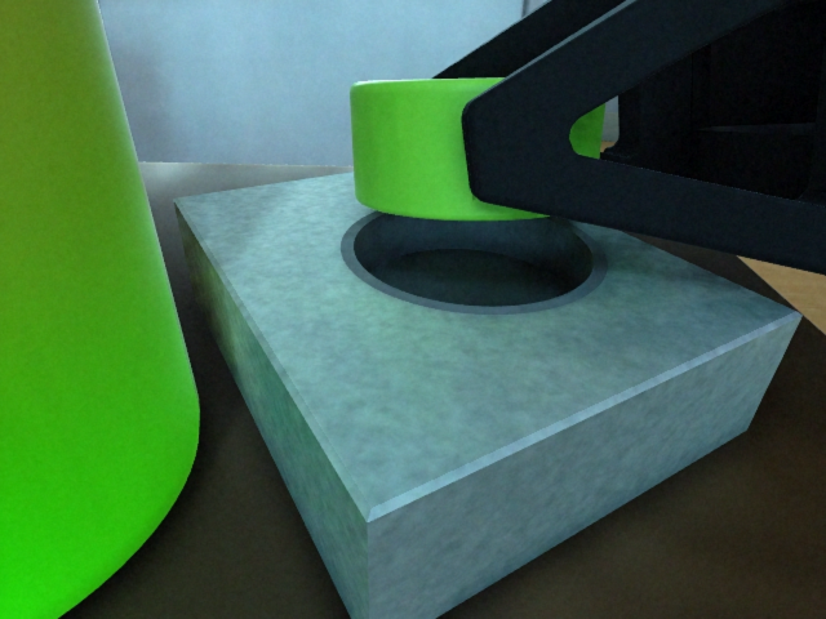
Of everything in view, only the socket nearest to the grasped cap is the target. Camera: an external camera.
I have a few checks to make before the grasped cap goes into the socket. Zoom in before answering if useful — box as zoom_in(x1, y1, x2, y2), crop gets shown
zoom_in(260, 0, 700, 440)
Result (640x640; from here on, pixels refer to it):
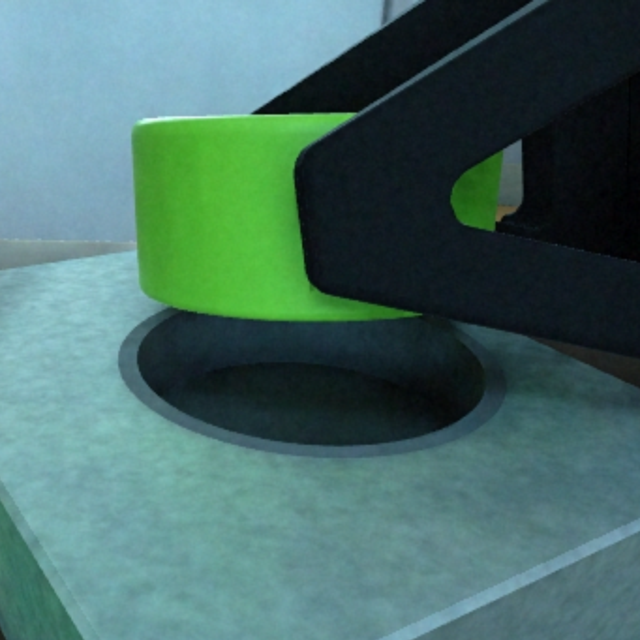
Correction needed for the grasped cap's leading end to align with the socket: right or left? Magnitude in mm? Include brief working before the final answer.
Leading end at (309, 285), socket at (309, 356)
Gap along the axis ≈ 9.2 mm
Pushed straight in, it lands at (304, 344)
Its miss has a component of 6.1 px left
Scale that way ≈ 6.88 px/mm
Offset = 6.1 / 6.88 = 0.9 mm
Answer: right, 0.9 mm
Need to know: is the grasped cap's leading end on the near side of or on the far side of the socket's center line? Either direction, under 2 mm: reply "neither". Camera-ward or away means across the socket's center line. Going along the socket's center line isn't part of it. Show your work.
Leading end at (309, 285), socket at (309, 356)
Gap along the axis ≈ 9.2 mm
Pushed straight in, it lands at (304, 344)
Its miss has a component of 11.4 px to the far side
Scale that way ≈ 2.83 px/mm
Offset = 11.4 / 2.83 = 4.0 mm
Answer: far side
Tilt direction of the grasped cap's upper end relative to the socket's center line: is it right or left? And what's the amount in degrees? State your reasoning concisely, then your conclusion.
Leading end at (309, 285)
20 mm back along its center line: (313, 133)
If it were straight, that would be at (323, 135)
The difference has a component of 9.8 px left
At about 7.69 px/mm, that's 9.8 / 7.69 = 1.3 mm
Its upper end leans asin(1.3 / 20) = 4° that way, so its leading end points right
Answer: left, 4°
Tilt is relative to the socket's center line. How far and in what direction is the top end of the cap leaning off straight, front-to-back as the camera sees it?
9° away from the camera
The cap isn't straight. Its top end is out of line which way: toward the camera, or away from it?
away
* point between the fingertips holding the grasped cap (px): (253, 200)
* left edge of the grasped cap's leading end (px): (143, 283)
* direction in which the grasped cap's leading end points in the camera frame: [0.01, 0.93, 0.38]
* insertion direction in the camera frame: [-0.03, 0.85, 0.53]
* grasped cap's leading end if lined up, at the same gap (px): (314, 295)
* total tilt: 10°
